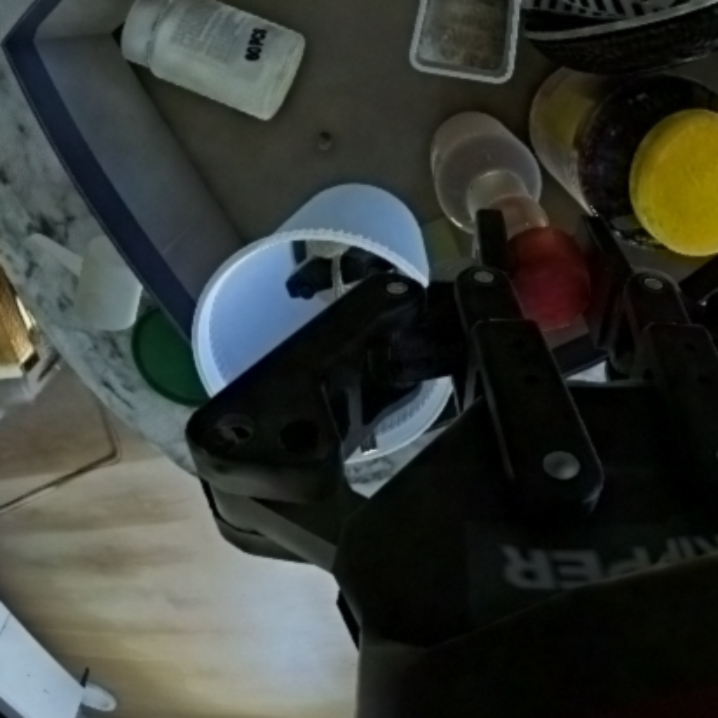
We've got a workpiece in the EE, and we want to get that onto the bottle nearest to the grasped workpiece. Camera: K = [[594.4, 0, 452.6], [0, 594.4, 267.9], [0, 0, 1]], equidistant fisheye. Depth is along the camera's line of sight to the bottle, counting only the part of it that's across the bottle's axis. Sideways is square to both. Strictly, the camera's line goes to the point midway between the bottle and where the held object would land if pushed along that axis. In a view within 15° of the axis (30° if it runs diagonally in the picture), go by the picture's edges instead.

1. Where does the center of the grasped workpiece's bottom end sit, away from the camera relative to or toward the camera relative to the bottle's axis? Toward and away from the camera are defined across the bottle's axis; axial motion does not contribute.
Toward
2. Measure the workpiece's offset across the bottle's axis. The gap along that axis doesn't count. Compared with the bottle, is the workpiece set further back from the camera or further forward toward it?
Further forward
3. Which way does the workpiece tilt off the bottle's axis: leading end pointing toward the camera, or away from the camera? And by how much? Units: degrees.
Toward, 11°
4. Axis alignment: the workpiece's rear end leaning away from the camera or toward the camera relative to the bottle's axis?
Away
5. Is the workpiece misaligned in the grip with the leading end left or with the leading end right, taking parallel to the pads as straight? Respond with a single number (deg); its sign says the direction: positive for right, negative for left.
0
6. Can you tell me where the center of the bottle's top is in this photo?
(523, 249)
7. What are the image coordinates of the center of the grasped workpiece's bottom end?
(539, 264)
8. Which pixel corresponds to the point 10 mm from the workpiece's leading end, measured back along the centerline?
(544, 286)
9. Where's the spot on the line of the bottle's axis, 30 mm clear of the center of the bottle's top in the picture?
(541, 286)
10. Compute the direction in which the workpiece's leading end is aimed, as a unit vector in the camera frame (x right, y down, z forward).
[-0.02, -0.58, 0.81]
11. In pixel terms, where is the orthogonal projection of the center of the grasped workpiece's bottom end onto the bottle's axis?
(541, 286)
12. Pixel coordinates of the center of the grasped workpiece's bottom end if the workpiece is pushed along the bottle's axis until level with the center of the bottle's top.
(520, 230)
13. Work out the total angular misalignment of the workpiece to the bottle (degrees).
14°
